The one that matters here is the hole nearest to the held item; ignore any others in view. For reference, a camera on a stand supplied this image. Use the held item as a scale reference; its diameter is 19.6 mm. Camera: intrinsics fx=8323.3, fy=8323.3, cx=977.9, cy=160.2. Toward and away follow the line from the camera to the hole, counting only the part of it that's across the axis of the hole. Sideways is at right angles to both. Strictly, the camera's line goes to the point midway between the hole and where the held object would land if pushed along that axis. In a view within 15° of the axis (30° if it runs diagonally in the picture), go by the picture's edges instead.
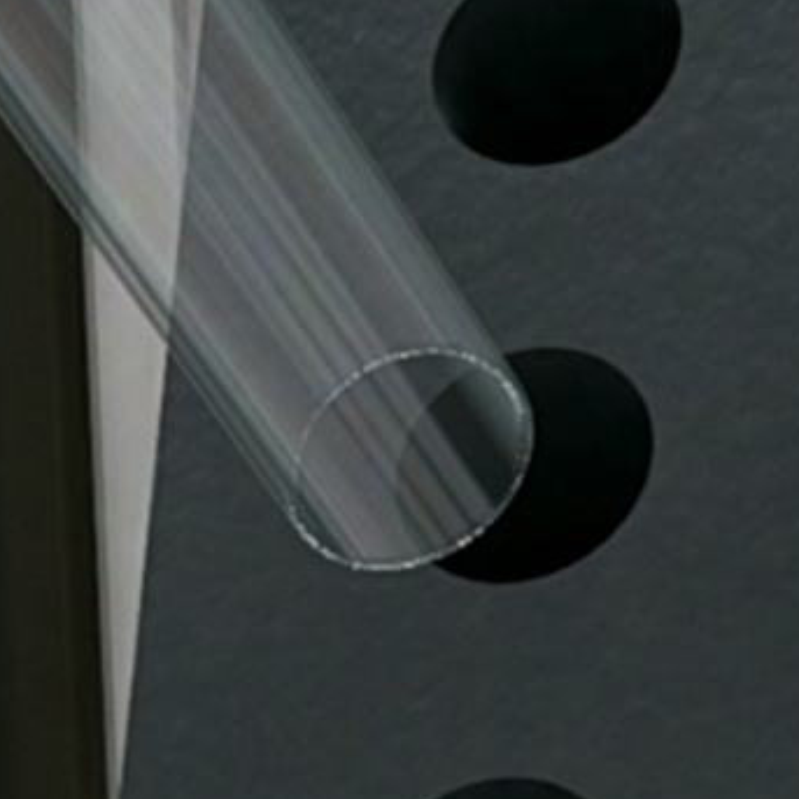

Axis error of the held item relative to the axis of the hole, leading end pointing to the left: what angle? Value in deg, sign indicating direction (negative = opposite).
0

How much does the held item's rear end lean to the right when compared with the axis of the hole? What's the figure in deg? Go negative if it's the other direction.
0
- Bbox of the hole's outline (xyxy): [395, 346, 654, 584]
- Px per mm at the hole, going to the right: 13.2

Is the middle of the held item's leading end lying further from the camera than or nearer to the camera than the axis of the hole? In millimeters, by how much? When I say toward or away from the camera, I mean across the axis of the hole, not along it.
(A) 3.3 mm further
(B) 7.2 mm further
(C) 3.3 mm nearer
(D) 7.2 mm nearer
C

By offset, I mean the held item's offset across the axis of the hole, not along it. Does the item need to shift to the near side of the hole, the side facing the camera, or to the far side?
far

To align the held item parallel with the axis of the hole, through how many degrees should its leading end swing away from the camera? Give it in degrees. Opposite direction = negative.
1
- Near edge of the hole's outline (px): (585, 557)
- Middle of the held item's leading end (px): (409, 457)
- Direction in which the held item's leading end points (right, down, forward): [0.29, 0.54, 0.79]

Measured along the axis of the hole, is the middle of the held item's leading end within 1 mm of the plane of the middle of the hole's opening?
No
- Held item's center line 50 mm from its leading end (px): (159, 91)
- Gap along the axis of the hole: 13.2 mm
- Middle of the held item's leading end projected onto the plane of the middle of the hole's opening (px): (467, 544)
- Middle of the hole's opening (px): (524, 464)
